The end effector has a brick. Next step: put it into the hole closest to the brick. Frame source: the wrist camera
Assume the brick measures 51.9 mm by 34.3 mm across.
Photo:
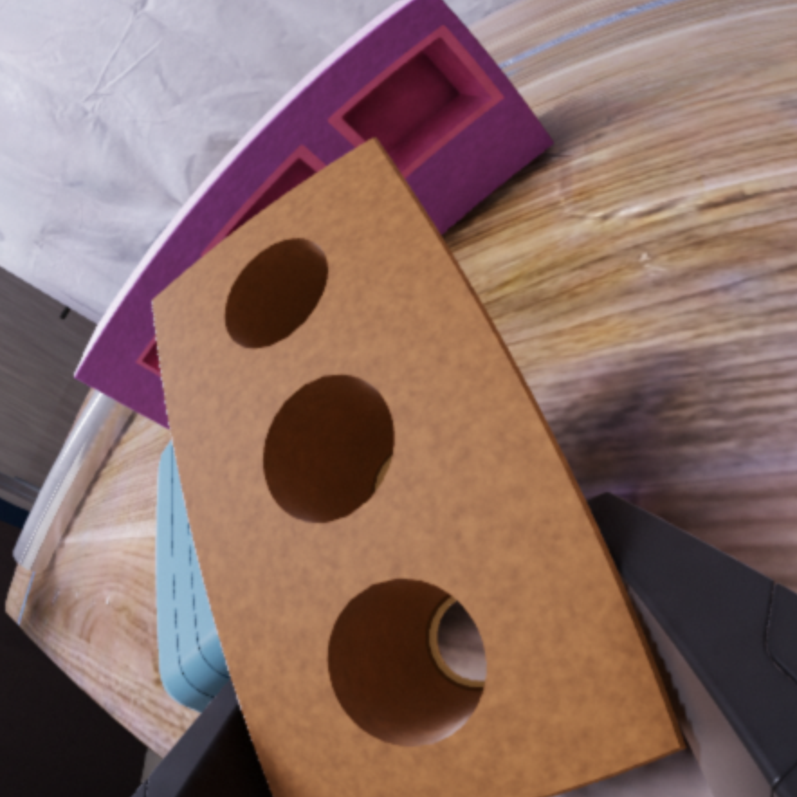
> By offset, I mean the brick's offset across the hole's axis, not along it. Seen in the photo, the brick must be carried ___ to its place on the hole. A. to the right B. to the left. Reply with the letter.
A

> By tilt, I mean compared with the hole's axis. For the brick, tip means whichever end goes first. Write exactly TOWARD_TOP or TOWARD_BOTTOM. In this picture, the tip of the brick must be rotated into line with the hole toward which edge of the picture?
TOWARD_BOTTOM

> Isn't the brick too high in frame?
Yes

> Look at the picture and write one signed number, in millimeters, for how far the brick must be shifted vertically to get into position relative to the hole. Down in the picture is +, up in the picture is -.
+25.4 mm

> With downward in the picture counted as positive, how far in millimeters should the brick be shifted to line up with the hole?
+25.4 mm

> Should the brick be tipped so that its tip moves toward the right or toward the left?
Its tip should move toward the right.

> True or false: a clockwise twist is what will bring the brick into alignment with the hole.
False

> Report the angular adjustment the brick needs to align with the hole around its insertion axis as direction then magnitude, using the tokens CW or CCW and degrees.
CCW 9
